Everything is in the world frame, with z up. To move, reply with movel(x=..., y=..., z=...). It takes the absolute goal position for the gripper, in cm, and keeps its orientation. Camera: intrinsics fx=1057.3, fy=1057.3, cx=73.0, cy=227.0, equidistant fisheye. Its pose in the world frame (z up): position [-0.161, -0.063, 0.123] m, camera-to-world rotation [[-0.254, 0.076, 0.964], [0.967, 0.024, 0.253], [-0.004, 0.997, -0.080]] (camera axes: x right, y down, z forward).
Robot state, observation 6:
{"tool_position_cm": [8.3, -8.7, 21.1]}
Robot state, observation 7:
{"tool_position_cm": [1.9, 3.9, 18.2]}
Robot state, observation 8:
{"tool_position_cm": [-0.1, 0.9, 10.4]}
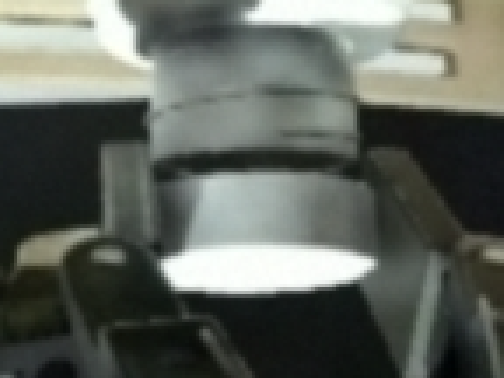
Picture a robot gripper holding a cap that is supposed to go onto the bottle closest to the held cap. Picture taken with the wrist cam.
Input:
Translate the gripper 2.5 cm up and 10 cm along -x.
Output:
movel(x=-10.1, y=0.9, z=12.9)
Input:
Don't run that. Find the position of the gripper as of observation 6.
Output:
[8.3, -8.7, 21.1]
